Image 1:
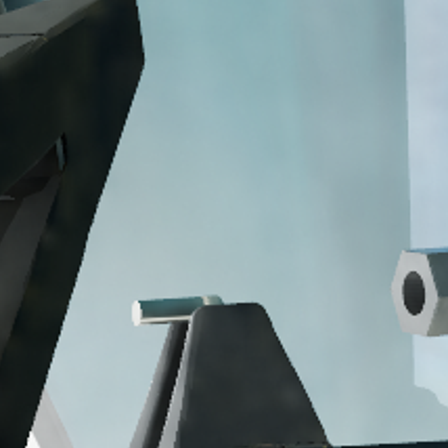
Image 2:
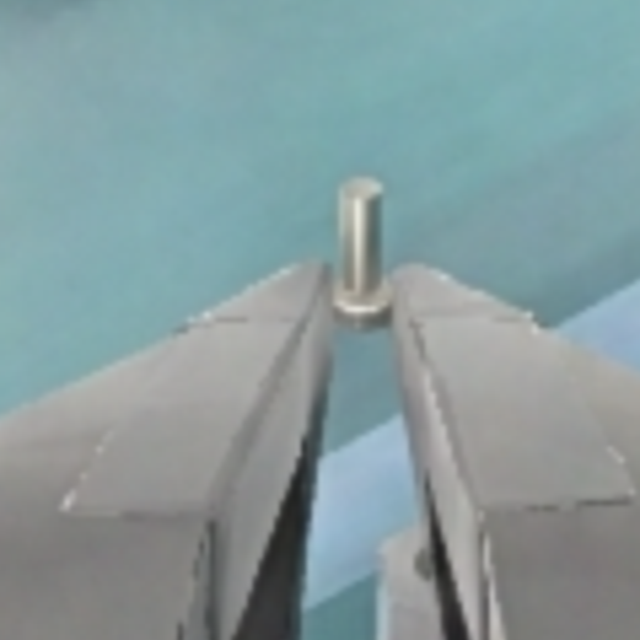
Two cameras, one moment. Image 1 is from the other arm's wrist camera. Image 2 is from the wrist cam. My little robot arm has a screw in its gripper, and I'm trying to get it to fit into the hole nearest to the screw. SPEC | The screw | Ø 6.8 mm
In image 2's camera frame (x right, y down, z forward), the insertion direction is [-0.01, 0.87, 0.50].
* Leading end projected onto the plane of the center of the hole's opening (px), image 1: (386, 300)
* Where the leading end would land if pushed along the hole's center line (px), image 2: (362, 552)
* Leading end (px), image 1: (218, 315)
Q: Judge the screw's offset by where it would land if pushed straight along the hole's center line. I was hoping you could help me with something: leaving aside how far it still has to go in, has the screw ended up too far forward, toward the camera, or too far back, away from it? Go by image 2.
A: back
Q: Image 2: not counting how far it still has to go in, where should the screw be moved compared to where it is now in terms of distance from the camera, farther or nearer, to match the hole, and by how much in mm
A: nearer, 1.3 mm
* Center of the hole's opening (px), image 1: (413, 293)
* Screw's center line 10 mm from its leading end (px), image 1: (161, 319)
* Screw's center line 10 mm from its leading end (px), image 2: (361, 231)
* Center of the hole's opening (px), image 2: (448, 563)
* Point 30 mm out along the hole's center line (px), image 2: (457, 345)
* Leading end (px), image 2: (363, 315)
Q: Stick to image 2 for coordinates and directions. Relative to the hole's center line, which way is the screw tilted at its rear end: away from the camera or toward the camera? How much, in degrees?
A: Away, 1°
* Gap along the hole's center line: 32.5 mm
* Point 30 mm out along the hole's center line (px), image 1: (257, 306)
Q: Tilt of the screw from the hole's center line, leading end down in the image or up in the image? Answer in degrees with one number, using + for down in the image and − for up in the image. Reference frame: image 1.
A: 1
